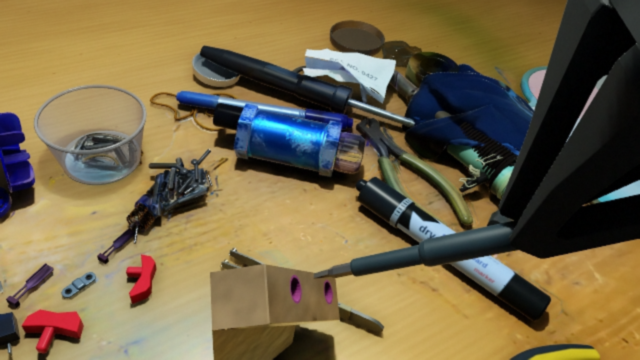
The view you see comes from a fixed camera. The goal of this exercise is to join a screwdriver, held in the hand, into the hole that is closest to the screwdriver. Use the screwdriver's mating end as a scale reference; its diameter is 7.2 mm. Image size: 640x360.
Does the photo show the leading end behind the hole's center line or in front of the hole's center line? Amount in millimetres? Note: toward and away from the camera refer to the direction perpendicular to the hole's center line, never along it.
3.3 mm behind
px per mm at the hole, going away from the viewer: 1.0
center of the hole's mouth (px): (295, 289)
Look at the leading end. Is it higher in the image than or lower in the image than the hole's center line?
higher
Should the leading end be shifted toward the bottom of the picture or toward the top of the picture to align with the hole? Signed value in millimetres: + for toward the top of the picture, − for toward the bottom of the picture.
-4.2
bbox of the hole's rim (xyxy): [290, 277, 300, 301]
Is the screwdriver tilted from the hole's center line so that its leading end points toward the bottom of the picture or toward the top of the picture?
down
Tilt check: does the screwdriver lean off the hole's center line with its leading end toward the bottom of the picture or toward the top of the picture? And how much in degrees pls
3° down
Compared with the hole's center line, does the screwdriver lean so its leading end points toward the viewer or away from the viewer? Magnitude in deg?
3° away
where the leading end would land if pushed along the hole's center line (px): (297, 278)
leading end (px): (314, 276)
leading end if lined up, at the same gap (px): (312, 286)
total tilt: 4°
